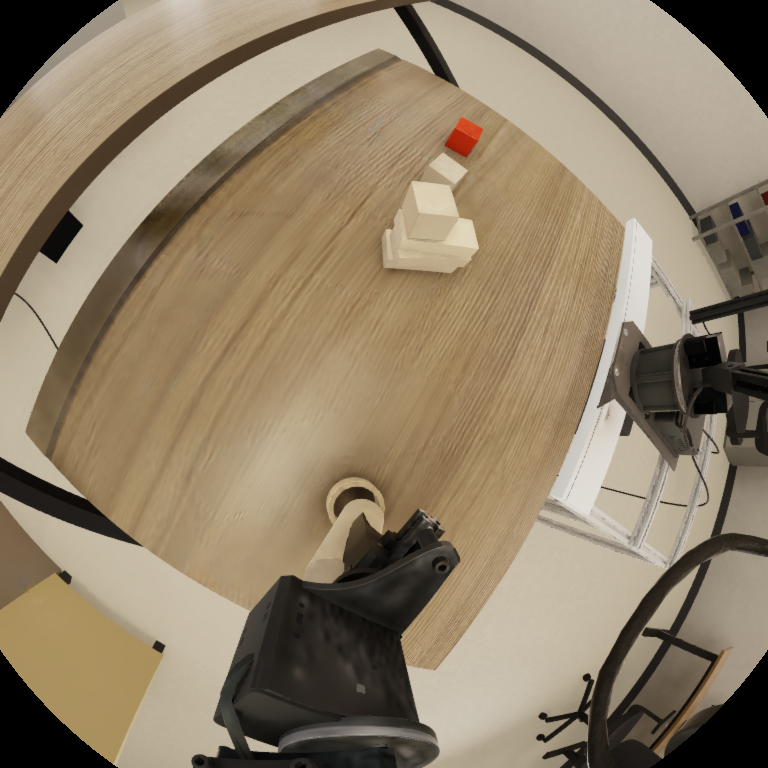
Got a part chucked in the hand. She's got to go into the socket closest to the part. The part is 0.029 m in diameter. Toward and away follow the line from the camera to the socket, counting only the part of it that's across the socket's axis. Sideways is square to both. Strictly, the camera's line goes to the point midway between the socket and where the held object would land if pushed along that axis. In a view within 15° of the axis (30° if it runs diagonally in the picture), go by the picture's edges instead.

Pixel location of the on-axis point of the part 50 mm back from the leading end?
[350, 549]
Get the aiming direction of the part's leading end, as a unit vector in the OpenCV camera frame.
[0.06, 0.08, 1.00]
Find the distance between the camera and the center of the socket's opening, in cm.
23.2 cm
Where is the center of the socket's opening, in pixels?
[356, 508]
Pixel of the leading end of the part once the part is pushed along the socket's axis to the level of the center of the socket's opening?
[359, 513]
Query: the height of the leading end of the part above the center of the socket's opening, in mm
12 mm
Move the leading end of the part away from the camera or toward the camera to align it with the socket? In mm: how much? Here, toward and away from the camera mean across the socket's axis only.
Toward, 4 mm
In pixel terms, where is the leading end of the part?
[362, 518]
